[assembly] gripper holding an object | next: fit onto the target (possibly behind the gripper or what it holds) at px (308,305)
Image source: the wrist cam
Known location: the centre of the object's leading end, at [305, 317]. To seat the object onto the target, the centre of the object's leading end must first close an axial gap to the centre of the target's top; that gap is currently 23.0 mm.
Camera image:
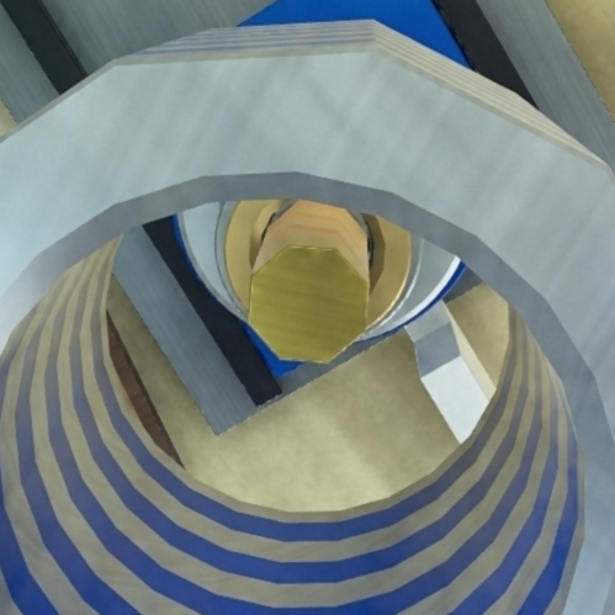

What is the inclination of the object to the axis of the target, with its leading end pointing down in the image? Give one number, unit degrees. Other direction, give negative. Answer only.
-0.7

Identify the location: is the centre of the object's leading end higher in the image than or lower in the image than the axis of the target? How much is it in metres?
Higher, 0.004 m

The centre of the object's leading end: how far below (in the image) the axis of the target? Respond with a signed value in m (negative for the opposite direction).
-0.004

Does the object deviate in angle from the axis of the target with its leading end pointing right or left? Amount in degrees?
Right, 0.6 degrees

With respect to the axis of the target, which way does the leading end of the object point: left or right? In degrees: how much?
Right, 0.6 degrees
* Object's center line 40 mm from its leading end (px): [273, 488]
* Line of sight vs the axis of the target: 12.0 degrees
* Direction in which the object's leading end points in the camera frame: [0.09, -0.23, 0.97]
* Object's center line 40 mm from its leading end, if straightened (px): [281, 479]
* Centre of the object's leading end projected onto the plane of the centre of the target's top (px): [313, 265]
